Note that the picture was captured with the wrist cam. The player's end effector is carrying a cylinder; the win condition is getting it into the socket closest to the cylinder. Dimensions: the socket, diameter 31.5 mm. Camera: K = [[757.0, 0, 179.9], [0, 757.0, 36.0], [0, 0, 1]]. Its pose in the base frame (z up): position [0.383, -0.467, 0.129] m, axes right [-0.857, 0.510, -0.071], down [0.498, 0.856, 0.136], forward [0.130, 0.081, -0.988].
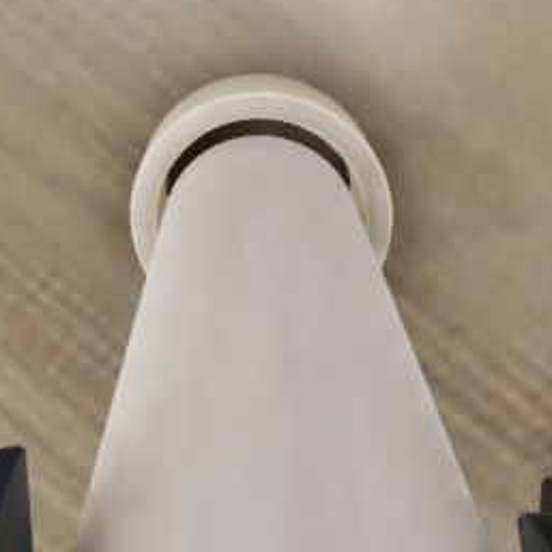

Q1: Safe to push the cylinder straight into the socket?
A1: Yes. It's lined up and straight, so guide it straight in.
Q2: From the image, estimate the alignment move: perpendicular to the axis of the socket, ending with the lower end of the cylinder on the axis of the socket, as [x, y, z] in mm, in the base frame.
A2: [-0.1, 0.1, 0.0]
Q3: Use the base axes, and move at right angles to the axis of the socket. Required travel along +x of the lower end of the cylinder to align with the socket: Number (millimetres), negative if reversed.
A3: -0.1
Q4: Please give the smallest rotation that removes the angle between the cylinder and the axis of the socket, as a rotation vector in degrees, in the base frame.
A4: [0, -1, 0]
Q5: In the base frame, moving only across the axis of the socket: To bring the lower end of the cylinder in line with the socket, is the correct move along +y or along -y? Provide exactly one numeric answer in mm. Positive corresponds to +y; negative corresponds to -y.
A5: 0.1
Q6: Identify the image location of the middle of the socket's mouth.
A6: x=260, y=221
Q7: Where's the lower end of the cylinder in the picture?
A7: x=259, y=228
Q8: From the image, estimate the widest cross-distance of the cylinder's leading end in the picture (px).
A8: 193
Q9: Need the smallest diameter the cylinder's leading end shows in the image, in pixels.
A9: 182
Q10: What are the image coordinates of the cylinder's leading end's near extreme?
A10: x=251, y=135
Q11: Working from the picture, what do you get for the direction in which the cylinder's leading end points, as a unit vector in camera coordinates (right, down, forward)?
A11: [0.08, -0.14, 0.99]
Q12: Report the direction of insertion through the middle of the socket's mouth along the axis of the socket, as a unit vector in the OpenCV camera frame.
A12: [0.07, -0.14, 0.99]
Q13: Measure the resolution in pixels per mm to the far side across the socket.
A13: 6.2
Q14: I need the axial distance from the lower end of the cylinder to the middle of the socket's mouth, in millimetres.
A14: 2.9
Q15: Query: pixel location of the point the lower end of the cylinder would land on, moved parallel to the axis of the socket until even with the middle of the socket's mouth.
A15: x=259, y=221
